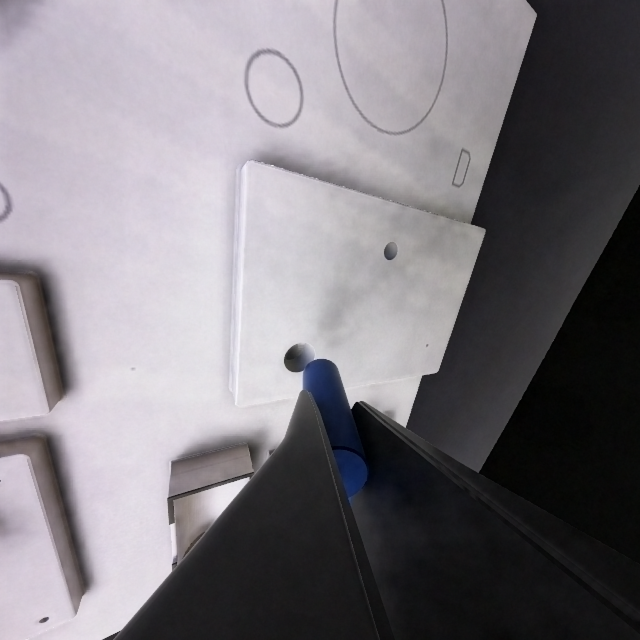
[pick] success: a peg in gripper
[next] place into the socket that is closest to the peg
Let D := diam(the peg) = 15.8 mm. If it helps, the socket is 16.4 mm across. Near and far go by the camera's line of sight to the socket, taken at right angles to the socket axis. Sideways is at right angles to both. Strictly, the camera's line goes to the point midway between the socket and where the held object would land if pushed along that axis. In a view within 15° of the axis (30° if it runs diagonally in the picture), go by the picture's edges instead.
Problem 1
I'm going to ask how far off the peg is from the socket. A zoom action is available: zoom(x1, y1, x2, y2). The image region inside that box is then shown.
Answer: zoom(280, 300, 460, 480)
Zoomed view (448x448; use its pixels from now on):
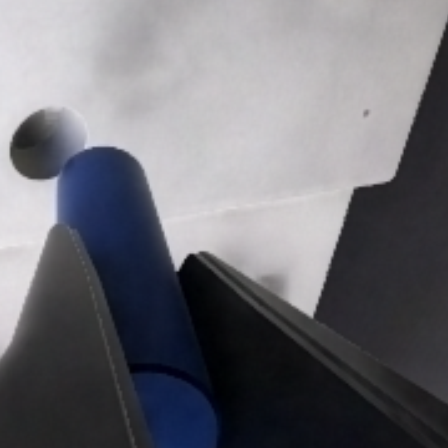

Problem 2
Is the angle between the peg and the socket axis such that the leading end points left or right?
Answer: Right

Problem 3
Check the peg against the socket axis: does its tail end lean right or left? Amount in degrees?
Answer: Left, 14.6°

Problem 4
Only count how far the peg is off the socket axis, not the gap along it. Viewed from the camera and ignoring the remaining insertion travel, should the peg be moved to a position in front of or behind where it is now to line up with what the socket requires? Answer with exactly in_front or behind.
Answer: behind

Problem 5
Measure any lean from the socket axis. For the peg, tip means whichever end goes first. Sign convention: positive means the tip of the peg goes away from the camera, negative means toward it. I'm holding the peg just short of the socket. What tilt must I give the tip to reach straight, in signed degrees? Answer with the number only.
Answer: -18.1

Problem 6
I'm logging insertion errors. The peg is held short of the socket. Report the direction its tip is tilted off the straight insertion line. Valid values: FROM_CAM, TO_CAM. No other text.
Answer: FROM_CAM

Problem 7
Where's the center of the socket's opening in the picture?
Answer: [49, 144]

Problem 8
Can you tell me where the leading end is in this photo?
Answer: [101, 187]

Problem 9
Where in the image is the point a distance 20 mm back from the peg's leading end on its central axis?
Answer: [111, 255]

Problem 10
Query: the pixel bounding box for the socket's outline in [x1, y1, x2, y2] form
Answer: [10, 106, 86, 180]

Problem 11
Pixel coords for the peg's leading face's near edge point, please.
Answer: [78, 151]

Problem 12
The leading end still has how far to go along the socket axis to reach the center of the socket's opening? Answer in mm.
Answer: 22 mm

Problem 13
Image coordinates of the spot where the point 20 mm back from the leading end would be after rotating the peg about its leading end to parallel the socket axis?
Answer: [162, 260]

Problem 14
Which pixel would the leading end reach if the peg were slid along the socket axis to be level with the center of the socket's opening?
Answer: [53, 129]
